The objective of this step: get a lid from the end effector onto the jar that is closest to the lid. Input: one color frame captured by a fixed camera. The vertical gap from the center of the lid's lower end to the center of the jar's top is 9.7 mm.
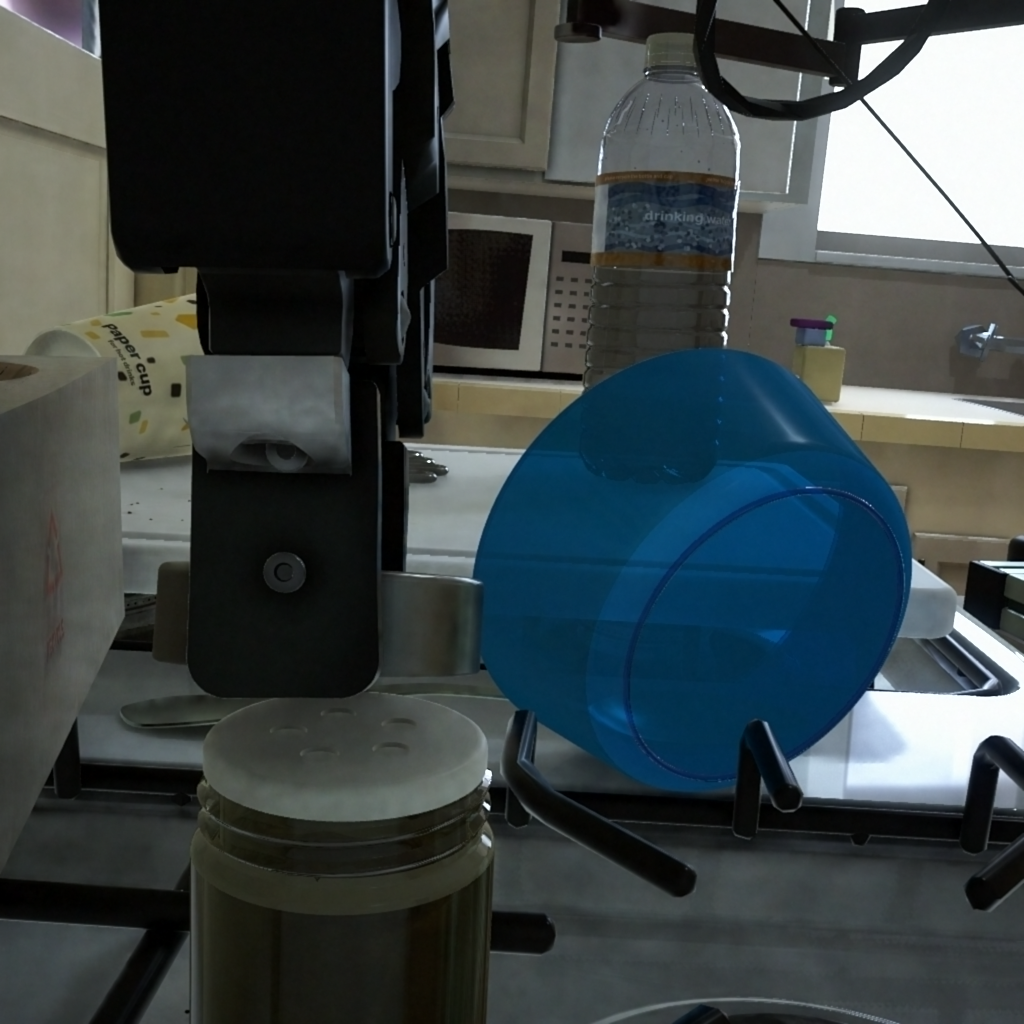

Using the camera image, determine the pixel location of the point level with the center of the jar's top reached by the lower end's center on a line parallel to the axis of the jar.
(317,732)

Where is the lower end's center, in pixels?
(318,666)

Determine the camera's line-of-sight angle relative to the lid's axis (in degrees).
87.0°

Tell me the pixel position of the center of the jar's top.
(347,733)

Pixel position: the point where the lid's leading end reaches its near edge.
(318,675)

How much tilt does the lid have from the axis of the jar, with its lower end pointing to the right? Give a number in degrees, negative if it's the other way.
-2.1

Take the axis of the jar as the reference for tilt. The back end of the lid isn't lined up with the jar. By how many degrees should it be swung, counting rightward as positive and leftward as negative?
-2.1°

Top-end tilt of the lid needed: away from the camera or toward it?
The top end needs tilting 14.7° toward the camera.

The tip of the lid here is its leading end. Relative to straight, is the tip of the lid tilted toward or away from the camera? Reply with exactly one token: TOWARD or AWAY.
TOWARD
